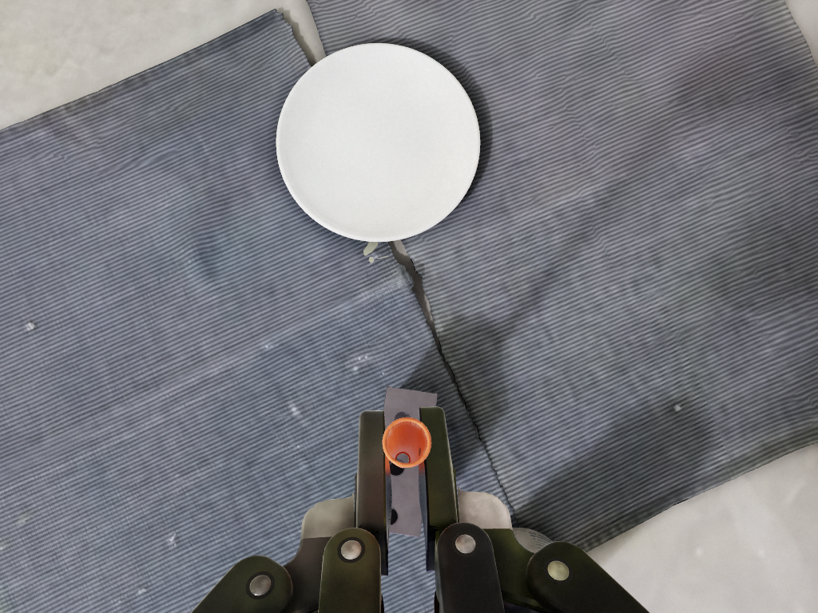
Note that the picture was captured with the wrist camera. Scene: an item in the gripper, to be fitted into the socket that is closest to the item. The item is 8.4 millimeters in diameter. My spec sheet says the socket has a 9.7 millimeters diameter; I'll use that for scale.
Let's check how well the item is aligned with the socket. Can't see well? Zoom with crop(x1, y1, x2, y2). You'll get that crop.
crop(350, 380, 450, 480)
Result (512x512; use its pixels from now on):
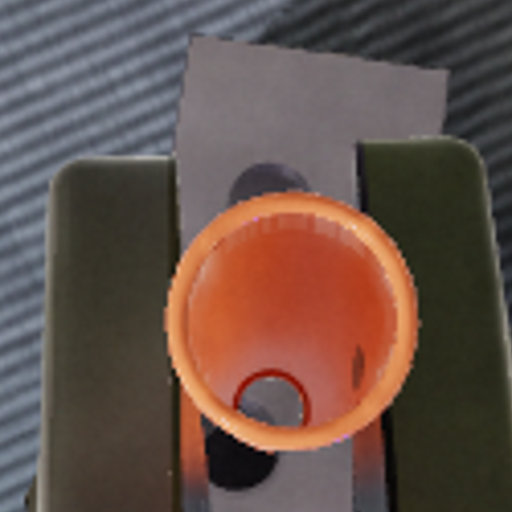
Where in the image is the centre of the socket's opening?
[236, 444]
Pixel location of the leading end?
[270, 410]
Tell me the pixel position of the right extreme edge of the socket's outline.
[281, 444]
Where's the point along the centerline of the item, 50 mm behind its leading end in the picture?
[272, 403]
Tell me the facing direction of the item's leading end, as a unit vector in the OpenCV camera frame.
[-0.01, 0.26, 0.96]
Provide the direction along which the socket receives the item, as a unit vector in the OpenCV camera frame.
[-0.02, 0.36, 0.93]
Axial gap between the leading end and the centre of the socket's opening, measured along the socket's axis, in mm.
Unclear from nearly end-on: about 0 to 34 mm. A side view would settle it.
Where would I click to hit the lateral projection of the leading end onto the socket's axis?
[236, 435]
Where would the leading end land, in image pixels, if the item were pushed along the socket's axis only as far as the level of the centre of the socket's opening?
[270, 419]
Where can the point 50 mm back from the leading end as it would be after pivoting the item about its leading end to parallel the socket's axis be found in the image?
[276, 344]
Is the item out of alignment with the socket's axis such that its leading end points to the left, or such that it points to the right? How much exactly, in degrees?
0°
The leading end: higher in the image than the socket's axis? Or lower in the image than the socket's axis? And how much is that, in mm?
Higher, 3 mm
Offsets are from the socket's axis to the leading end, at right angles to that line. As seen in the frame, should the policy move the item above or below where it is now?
Below
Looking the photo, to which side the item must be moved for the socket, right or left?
Left
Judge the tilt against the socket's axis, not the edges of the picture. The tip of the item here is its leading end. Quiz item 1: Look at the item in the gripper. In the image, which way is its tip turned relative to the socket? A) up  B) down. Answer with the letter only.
A
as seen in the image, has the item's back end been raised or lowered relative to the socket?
it's been lowered.
